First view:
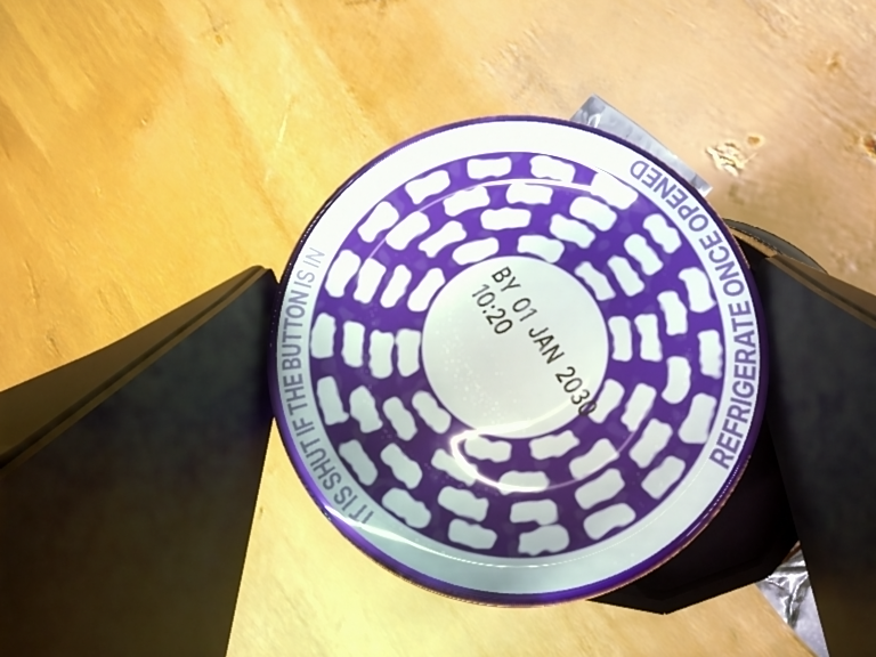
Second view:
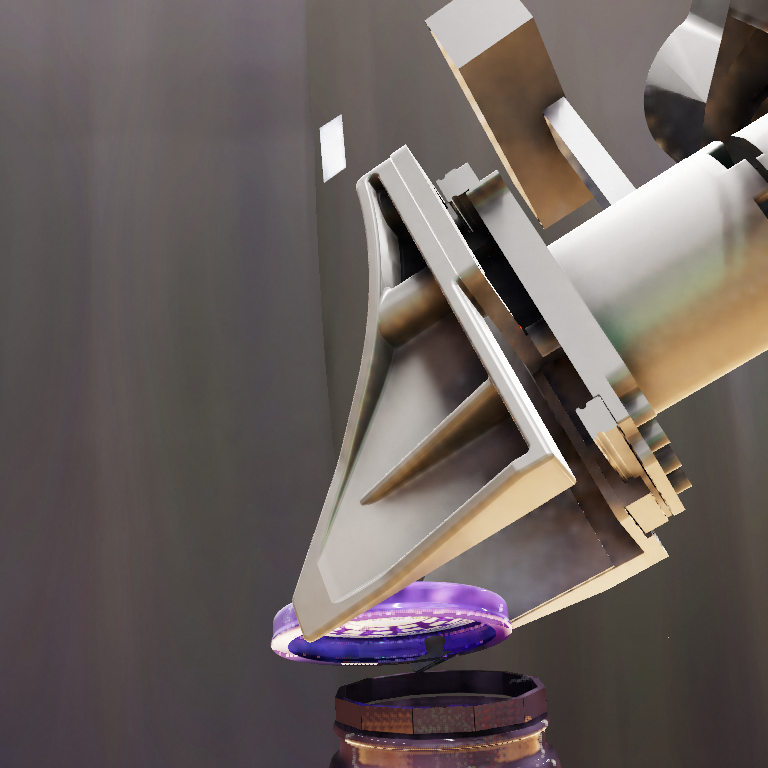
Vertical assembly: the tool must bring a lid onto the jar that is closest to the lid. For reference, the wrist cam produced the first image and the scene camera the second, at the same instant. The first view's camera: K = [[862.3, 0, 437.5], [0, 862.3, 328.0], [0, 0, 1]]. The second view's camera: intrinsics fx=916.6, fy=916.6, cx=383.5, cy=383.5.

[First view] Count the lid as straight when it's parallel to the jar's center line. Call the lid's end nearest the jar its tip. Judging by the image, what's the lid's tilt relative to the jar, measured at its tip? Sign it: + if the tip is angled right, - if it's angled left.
-16°
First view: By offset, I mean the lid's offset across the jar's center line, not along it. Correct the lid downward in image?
Yes
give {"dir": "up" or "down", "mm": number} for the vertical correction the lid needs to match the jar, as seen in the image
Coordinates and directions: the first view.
{"dir": "down", "mm": 7.3}
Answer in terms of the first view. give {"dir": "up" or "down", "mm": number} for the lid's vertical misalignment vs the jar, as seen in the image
{"dir": "up", "mm": 7.3}
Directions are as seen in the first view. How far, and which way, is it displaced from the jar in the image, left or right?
13.9 mm left
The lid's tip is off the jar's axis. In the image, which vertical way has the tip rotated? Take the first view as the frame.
Down
